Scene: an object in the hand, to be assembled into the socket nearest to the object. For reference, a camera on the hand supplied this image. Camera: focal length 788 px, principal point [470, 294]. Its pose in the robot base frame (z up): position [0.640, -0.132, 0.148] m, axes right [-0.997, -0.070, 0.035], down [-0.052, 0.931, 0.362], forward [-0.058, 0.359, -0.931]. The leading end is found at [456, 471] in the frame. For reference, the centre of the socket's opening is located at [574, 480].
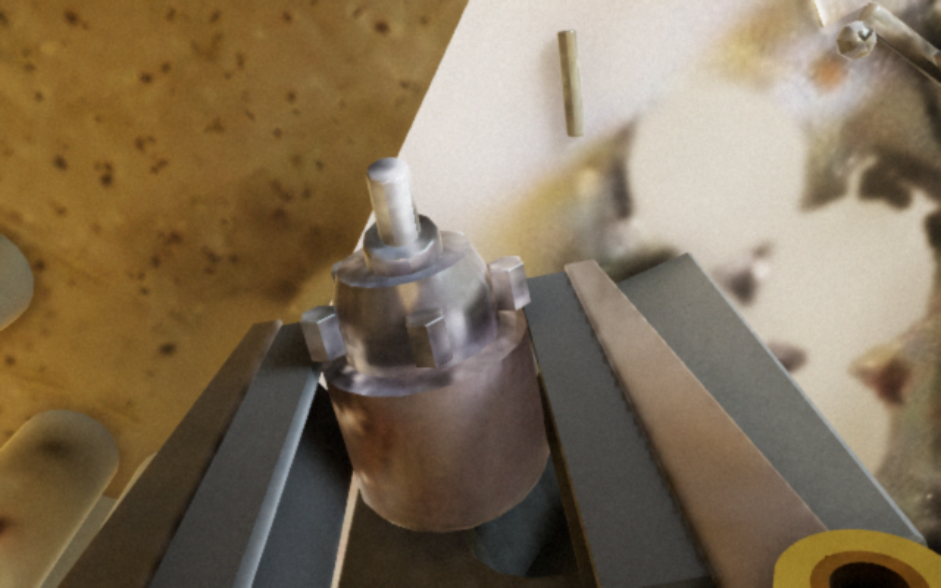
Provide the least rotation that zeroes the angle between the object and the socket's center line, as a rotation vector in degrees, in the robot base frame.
[3, 2, 15]

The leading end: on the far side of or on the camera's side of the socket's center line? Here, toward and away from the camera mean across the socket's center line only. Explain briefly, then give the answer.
Leading end at [456, 471], socket at [574, 480]
Gap along the axis ≈ 3.8 mm
Pushed straight in, it lands at [467, 489]
Its miss has a component of 44.5 px away from the camera
Scale that way ≈ 3.92 px/mm
Offset = 44.5 / 3.92 = 11.4 mm
Final answer: Far side

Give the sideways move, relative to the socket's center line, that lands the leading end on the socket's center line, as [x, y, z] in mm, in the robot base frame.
[-14.0, -8.0, 8.2]

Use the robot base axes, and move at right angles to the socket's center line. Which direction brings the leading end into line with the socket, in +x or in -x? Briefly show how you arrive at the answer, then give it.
Move right ≈ 14.2 mm, along [-0.85, -0.49, -0.20]
Move away from the camera ≈ -11.3 mm, along [0.18, 0.10, -0.98]
x: 14.2 × -0.85 + -11.3 × 0.18 = -14.1 mm
Final answer: -x

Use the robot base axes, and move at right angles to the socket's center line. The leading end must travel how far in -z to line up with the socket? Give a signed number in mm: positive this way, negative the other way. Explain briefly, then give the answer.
Move right ≈ 14.2 mm, along [-0.85, -0.49, -0.20]
Move away from the camera ≈ -11.3 mm, along [0.18, 0.10, -0.98]
z: 14.2 × -0.2 + -11.3 × -0.98 = 8.2 mm
Final answer: -8.2

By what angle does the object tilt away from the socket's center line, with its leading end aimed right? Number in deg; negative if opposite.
-14

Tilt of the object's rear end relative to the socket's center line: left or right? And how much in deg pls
Right, 14°

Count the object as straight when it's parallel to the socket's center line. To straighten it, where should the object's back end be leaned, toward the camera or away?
It should be leaned away from the camera.

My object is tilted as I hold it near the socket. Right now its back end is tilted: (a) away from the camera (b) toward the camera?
b

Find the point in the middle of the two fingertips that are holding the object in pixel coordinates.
[436, 359]

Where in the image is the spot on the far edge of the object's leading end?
[437, 423]

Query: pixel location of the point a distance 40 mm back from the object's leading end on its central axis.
[394, 223]

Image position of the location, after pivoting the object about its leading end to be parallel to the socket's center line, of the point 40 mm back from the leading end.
[323, 242]
